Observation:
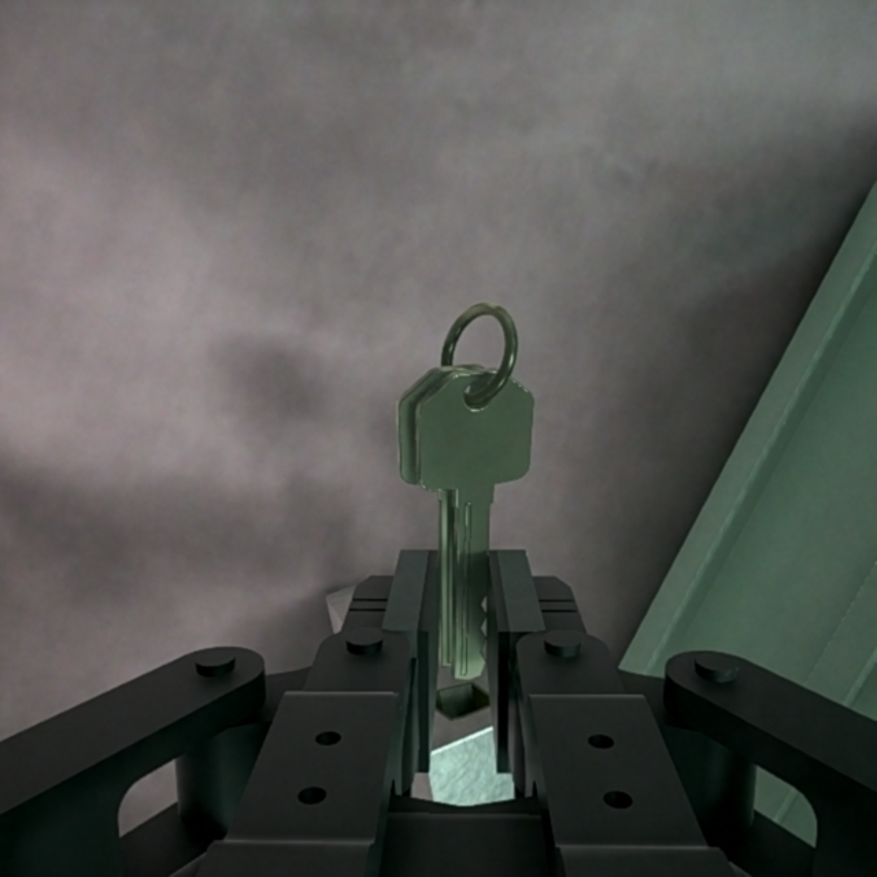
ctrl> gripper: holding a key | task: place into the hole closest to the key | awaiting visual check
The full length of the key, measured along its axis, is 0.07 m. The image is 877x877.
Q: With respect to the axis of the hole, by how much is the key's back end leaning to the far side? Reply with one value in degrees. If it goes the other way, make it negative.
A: -1
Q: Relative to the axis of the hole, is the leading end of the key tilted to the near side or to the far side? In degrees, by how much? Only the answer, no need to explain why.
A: far side, 1°
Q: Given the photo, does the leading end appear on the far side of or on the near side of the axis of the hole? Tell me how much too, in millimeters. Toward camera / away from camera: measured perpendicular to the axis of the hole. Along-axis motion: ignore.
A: near side, 2.5 mm
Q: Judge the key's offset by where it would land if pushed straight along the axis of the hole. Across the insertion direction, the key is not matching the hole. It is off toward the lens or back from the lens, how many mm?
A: Toward the lens, 2.5 mm.
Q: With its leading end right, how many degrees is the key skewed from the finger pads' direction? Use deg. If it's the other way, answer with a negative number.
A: -1
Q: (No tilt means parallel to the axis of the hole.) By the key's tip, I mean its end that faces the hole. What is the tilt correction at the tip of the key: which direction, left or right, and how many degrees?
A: Right, 9°
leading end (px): (460, 672)
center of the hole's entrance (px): (459, 699)
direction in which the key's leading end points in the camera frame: [0.00, 0.92, 0.38]
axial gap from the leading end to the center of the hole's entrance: 8.2 mm
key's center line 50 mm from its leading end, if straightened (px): (419, 427)
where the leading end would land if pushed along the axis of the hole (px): (466, 707)
